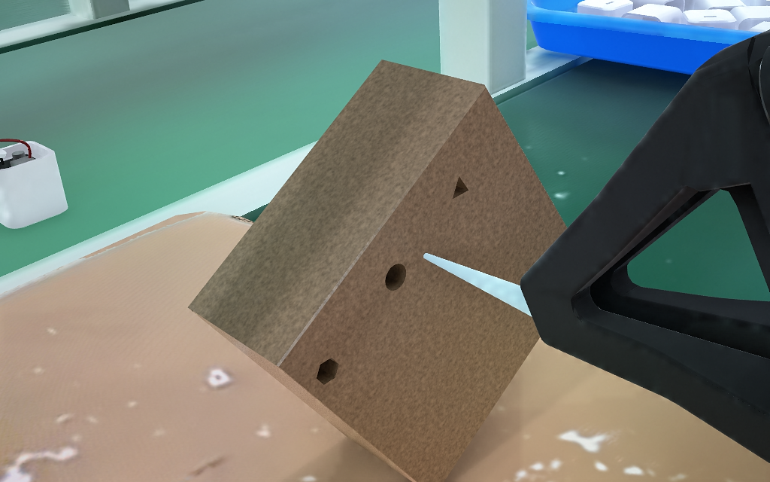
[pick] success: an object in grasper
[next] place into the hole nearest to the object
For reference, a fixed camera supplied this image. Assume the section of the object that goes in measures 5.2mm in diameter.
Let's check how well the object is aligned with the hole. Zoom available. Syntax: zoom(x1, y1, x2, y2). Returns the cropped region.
zoom(340, 160, 520, 340)
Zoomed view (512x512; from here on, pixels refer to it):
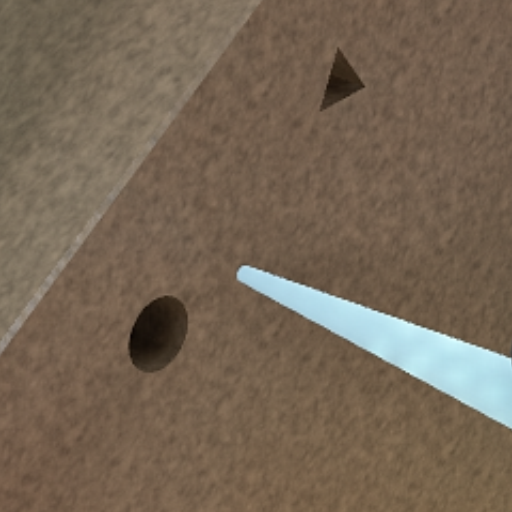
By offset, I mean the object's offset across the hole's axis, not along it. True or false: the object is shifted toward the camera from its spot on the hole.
False
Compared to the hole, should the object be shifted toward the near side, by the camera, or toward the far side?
Toward the near side, 3.1 mm.
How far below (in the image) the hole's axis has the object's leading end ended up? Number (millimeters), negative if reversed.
-7.4
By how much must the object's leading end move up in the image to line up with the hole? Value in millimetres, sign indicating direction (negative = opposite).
-7.4
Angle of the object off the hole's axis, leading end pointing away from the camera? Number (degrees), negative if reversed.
0.1
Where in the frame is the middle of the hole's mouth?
[158, 334]
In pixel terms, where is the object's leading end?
[243, 273]
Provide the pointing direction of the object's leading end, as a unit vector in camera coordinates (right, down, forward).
[-0.67, -0.30, 0.68]
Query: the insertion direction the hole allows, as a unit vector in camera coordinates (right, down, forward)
[-0.67, -0.30, 0.68]
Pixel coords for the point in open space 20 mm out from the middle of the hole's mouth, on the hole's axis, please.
[335, 418]
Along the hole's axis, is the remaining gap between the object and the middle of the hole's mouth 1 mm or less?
No
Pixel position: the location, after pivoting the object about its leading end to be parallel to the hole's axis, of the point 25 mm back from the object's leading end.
[474, 375]
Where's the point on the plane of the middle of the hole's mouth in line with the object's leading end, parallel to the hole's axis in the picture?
[217, 262]
